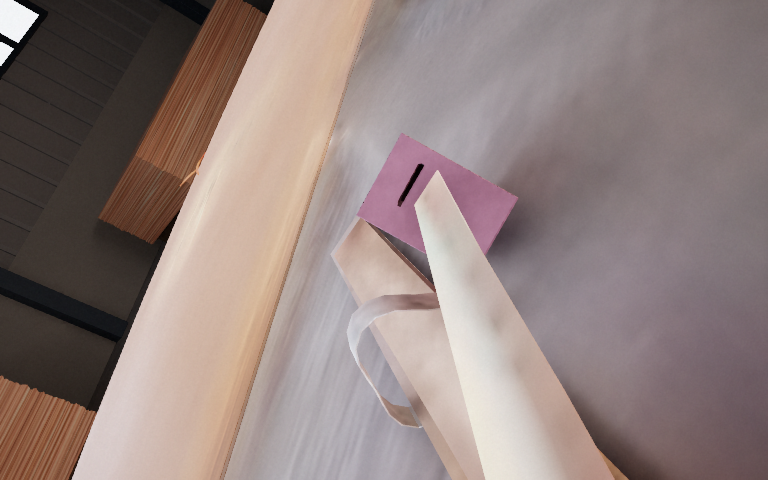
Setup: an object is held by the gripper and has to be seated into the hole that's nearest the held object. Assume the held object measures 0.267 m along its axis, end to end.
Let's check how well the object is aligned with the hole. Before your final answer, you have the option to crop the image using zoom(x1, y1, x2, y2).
zoom(370, 130, 490, 250)
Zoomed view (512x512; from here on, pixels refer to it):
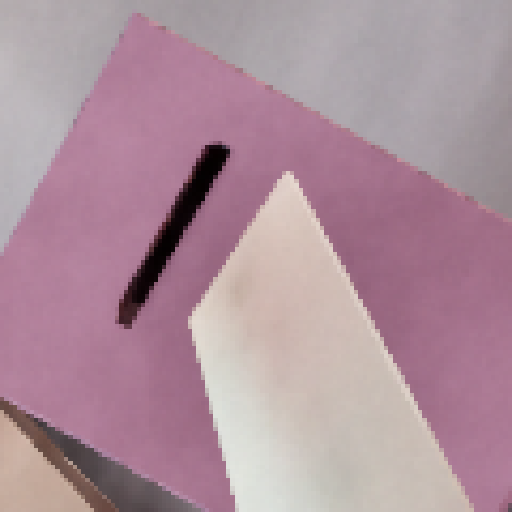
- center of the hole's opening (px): (169, 233)
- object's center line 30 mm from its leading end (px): (307, 423)
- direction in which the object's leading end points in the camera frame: [-0.07, -0.40, 0.91]
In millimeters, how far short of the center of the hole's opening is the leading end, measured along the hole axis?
Can't tell exactly from nearly end-on: roughly 2 to 25 mm. A look from the side would settle it.
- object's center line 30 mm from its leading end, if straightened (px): (242, 261)
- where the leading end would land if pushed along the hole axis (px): (239, 242)
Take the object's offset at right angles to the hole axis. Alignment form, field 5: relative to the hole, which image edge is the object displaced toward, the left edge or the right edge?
Right edge
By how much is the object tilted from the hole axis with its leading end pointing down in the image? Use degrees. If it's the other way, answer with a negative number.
-18.1
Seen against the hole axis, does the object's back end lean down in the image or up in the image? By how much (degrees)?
down, 18.1°
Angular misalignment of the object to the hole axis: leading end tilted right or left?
left
